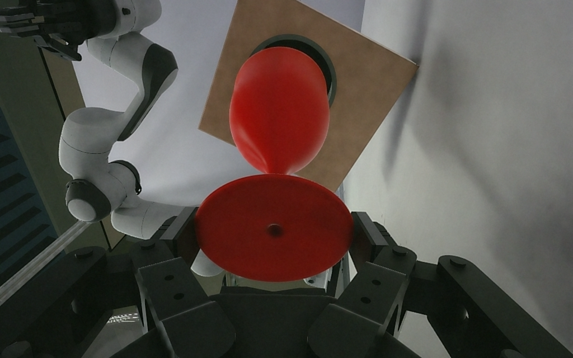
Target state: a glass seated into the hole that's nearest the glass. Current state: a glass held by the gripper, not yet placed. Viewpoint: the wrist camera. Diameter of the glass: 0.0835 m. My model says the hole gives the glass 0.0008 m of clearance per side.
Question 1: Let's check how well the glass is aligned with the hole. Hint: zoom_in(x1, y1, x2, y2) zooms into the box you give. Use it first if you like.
zoom_in(100, 0, 420, 320)
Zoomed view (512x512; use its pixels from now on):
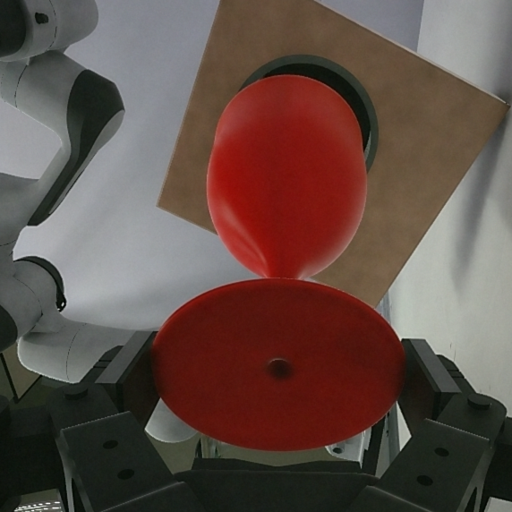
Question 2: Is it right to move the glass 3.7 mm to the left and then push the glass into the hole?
No. That move goes the wrong way. Swing the glass's back end 7 deg to the left and 9 deg toward the top of the picture, pivoting on its leading end. Shift the glass 3.7 mm to the right. Then slide it straight in.
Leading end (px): (288, 151)
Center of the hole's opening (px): (301, 138)
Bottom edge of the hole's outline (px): (301, 202)
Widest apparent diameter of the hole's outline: 140 px
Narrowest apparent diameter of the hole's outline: 135 px
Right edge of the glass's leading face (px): (362, 150)
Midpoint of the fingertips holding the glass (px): (281, 359)
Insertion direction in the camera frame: [0.13, -0.50, 0.86]
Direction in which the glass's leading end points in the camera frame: [0.00, -0.63, 0.78]
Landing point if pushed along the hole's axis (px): (296, 138)
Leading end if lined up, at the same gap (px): (295, 151)
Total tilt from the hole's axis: 11 deg
